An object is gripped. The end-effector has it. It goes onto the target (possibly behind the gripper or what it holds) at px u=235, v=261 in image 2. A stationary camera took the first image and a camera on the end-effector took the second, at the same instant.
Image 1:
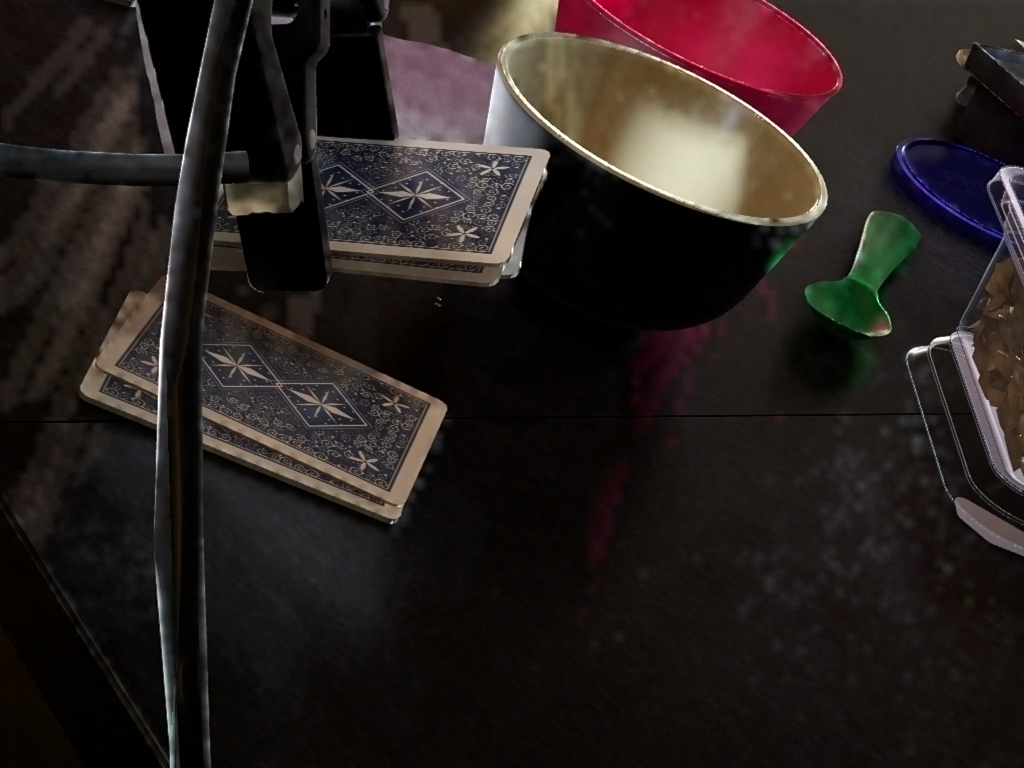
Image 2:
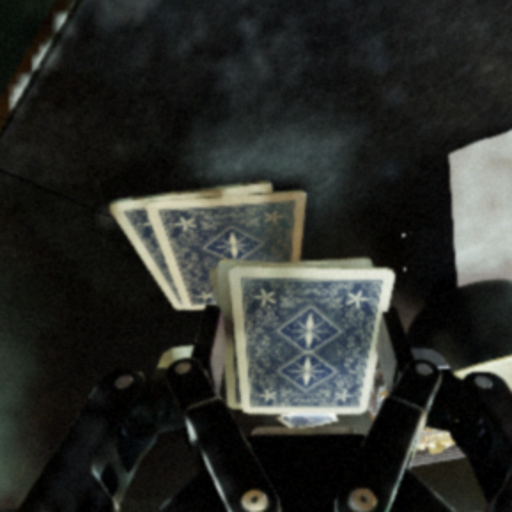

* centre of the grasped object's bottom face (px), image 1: [367, 215]
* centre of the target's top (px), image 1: [279, 384]
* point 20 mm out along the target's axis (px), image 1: [304, 324]
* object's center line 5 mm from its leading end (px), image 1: [366, 199]
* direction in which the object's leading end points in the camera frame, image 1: [0.03, 0.83, 0.56]
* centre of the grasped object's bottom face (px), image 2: [298, 344]
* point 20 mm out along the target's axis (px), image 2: [239, 297]
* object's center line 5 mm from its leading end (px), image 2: [298, 352]
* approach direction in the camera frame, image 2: [-0.16, -0.89, 0.42]
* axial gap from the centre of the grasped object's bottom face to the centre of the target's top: 46 mm
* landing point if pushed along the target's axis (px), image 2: [284, 259]
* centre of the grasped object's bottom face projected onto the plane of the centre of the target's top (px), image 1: [308, 352]
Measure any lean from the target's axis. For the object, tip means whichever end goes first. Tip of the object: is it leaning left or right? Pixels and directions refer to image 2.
Right.
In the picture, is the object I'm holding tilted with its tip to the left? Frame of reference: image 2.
No
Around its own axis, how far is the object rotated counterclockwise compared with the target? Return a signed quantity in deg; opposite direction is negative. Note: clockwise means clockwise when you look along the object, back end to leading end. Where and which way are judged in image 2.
1
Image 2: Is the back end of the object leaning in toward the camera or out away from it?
toward
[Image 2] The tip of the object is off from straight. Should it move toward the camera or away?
toward
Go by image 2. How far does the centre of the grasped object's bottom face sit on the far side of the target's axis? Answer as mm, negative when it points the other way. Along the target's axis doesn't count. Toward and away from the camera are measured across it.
4
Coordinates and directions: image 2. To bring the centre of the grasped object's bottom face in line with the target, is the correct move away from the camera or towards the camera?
towards
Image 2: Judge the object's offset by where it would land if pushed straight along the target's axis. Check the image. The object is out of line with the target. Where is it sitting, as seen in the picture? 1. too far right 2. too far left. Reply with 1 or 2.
1
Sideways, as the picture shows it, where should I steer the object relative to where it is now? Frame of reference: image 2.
Further left
